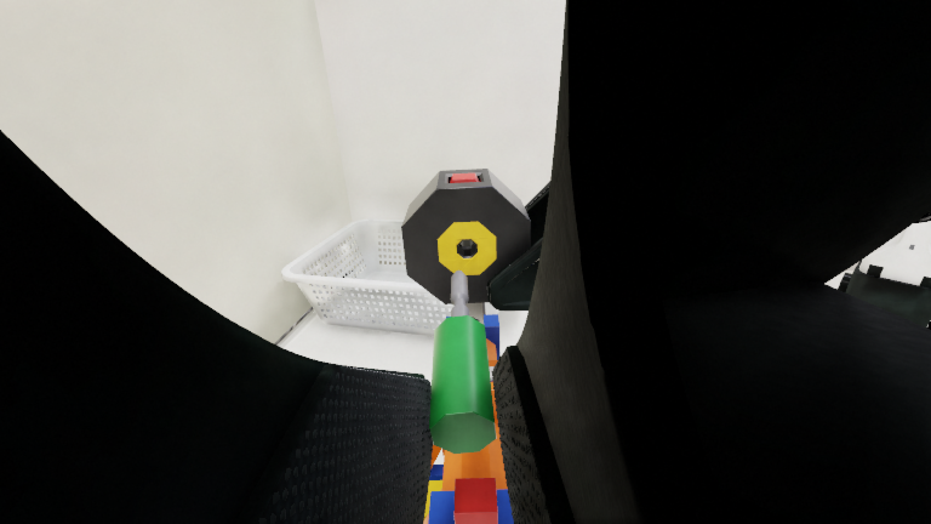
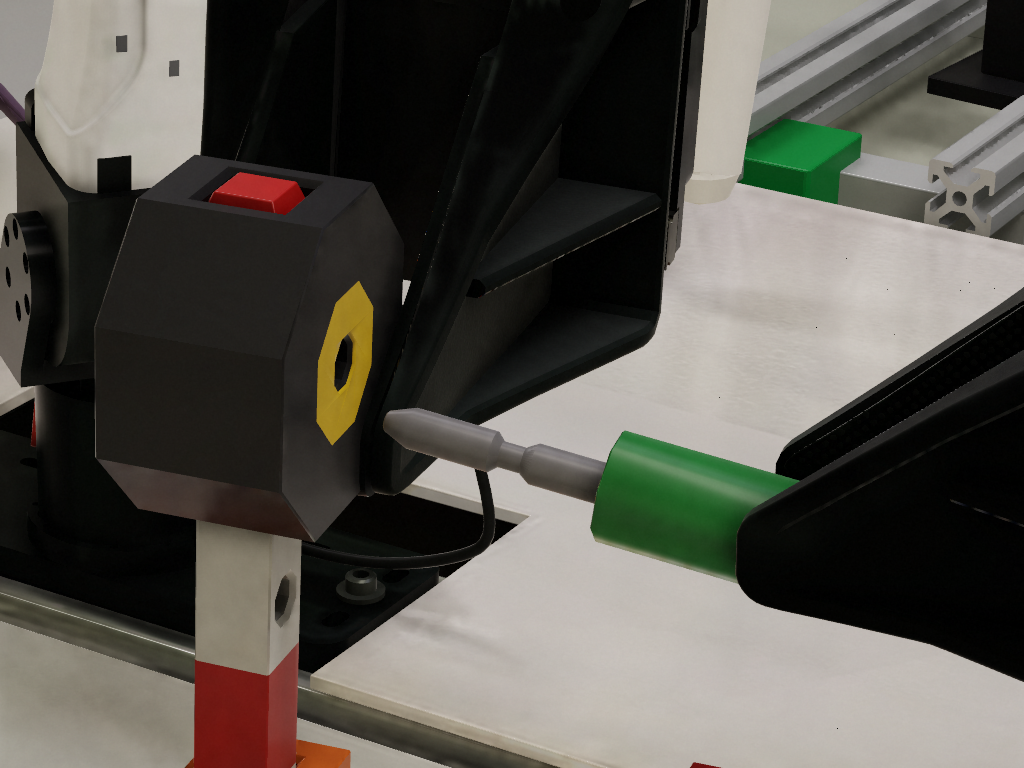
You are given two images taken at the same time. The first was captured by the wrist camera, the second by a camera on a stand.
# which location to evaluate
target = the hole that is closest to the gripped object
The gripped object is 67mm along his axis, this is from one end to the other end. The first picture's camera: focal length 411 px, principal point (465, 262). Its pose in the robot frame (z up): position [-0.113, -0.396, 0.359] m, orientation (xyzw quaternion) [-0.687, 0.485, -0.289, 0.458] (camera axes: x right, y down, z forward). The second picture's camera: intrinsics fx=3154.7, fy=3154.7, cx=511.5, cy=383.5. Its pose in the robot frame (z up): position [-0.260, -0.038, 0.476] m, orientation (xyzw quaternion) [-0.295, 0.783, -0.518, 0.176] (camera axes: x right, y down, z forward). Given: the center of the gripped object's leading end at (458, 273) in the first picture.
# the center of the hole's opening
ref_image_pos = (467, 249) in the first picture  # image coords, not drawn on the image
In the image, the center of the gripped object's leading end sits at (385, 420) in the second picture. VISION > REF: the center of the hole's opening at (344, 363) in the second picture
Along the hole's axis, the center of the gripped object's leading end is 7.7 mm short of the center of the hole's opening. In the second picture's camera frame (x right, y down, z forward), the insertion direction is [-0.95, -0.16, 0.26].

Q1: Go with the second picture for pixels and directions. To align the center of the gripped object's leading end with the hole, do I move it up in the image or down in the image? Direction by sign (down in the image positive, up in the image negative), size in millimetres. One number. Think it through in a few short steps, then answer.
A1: Leading end at (385, 420), hole at (344, 363)
Gap along the axis ≈ 7.7 mm
Pushed straight in, it lands at (334, 411)
Its miss has a component of 49.3 px down in the image
Scale that way ≈ 7.03 px/mm
Offset = 49.3 / 7.03 = 7.0 mm
So: -7.0
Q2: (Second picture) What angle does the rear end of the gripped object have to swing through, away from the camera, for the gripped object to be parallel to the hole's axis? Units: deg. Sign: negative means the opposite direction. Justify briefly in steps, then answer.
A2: If it were straight, the gripped object would be seen about 73° from end-on
It's seen about 76° from end-on
Its rear end leans 76 - 73 = 3° away from the camera, so its leading end points toward the camera
So: -3
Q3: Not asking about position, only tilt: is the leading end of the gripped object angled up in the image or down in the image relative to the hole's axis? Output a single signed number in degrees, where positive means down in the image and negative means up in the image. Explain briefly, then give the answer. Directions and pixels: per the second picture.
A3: Leading end at (385, 420)
50 mm back along its center line: (722, 519)
If it were straight, that would be at (728, 481)
The difference has a component of 38.2 px down in the image
At about 7.26 px/mm, that's 38.2 / 7.26 = 5.3 mm
Its rear end leans asin(5.3 / 50) = 6° that way, so its leading end points up in the image
So: -6
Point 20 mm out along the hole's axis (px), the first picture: (468, 273)
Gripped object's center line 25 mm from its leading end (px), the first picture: (460, 317)
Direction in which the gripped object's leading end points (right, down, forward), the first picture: [-0.03, -0.53, 0.85]
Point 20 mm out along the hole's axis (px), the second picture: (477, 386)
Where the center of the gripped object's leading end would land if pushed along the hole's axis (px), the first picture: (458, 264)
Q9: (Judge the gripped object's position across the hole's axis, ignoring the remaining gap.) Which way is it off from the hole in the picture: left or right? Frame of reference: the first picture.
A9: Left
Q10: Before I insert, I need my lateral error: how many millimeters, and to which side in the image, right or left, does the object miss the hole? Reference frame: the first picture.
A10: 3.5 mm, left
